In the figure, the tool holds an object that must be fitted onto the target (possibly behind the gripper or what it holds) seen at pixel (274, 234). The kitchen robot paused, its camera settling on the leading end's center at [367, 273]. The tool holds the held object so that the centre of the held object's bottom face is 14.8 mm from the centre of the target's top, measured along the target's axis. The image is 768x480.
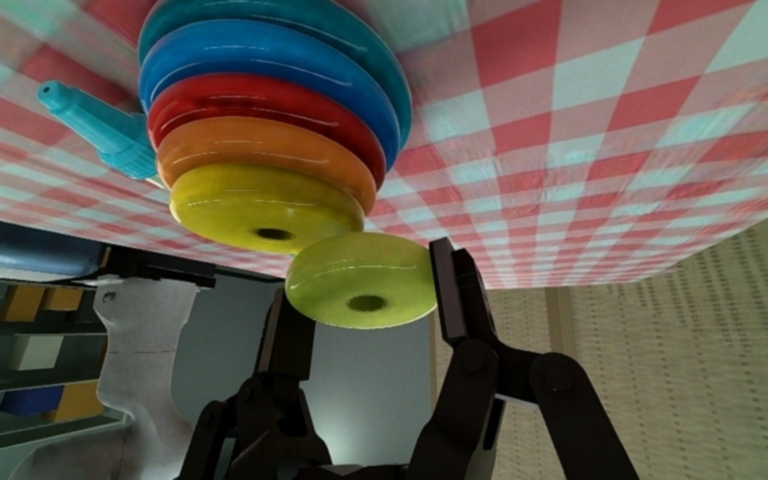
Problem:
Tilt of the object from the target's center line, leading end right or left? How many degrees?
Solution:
2° right

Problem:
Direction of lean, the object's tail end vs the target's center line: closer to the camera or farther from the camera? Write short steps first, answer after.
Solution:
If it were straight, the object would be seen about 80° from end-on
It's seen about 60° from end-on
Its tail end leans 80 - 60 = 20° closer to the camera, so its leading end points farther from the camera
Answer: closer

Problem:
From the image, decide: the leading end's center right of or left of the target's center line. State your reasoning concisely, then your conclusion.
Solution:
Leading end at [367, 273], target at [274, 234]
Gap along the axis ≈ 14.8 mm
Pushed straight on, it lands at [368, 241]
Its miss has a component of 93.4 px right
Scale that way ≈ 2.31 px/mm
Offset = 93.4 / 2.31 = 40.4 mm
Answer: right

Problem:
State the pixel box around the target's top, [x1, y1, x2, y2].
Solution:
[174, 198, 358, 255]

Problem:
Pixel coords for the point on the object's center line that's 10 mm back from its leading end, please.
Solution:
[366, 294]

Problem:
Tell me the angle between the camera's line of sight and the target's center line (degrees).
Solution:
73

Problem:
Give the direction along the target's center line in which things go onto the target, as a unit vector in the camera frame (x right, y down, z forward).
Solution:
[0.01, -0.96, 0.29]

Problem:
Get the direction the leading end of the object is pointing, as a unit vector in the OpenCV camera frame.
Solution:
[-0.03, -0.80, 0.60]

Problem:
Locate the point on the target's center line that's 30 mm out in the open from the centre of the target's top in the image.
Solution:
[265, 306]
